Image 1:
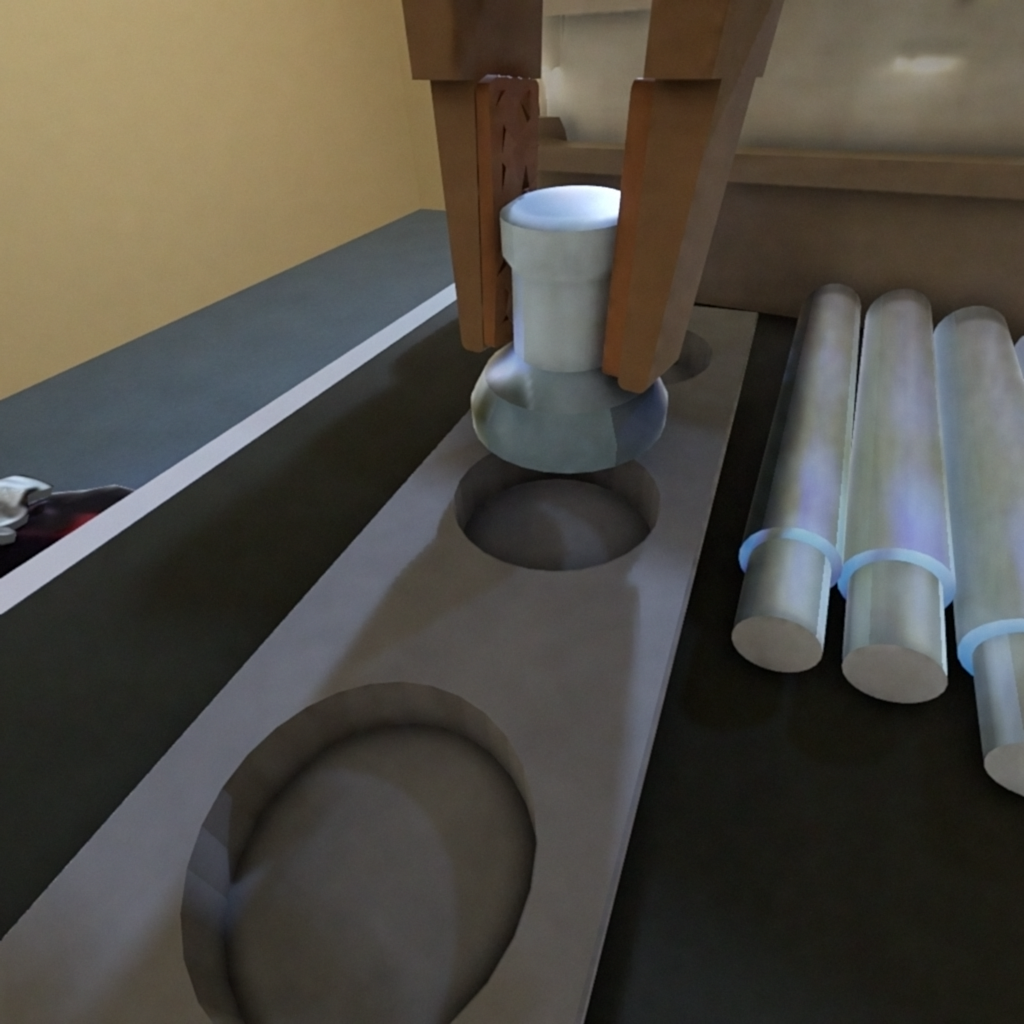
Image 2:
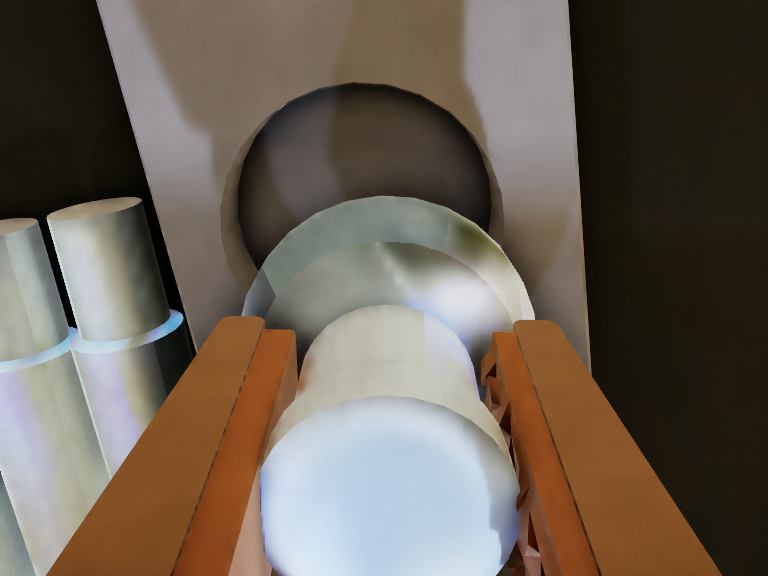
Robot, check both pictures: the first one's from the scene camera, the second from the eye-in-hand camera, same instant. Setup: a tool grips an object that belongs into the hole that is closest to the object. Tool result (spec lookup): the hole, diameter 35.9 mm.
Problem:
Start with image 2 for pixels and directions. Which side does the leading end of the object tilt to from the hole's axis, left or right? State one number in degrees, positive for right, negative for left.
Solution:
0.5
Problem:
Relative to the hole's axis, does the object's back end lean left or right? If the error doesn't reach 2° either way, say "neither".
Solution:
neither
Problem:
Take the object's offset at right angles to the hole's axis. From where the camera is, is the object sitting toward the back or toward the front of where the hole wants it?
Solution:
back
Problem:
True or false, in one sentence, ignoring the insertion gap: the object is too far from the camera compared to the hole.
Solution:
True, it is too far from the camera.
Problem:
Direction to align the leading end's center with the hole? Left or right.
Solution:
Left
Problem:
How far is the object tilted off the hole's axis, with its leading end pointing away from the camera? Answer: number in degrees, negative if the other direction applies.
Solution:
1.1
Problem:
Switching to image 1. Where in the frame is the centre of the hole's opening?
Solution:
[555, 495]
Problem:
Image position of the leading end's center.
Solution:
[567, 413]
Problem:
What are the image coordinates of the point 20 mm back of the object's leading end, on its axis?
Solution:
[568, 302]
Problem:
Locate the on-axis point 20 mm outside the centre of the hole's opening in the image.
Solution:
[555, 394]
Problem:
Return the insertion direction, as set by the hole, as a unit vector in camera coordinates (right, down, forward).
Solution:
[0.05, 0.75, 0.66]
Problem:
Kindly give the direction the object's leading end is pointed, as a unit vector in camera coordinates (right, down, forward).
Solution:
[0.06, 0.73, 0.68]
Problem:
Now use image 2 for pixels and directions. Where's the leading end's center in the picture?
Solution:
[387, 336]
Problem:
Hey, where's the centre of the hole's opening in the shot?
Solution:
[362, 230]
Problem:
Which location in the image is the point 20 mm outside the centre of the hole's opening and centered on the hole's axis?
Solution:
[356, 283]
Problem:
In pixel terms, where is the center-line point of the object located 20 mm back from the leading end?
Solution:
[387, 423]
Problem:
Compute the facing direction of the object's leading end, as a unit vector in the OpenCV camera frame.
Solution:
[0.01, -0.32, 0.95]
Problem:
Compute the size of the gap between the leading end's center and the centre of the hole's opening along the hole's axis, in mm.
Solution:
10.0 mm
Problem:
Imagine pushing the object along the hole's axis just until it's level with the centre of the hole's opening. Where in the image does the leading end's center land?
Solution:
[387, 305]
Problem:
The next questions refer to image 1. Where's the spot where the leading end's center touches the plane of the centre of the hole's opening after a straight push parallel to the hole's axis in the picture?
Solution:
[567, 459]
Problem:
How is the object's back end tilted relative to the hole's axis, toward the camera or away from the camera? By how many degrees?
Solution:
Toward, 1.2°
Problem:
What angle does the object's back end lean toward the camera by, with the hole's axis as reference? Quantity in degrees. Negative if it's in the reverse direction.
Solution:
1.2
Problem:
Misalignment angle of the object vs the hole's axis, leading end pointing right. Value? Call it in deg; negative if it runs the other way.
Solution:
0.1
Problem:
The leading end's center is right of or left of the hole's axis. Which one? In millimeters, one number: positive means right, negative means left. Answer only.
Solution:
2.1
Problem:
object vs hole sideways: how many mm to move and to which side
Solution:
2.1 mm, left
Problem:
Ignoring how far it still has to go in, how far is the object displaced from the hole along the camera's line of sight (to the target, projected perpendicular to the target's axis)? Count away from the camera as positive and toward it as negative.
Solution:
+10.4 mm
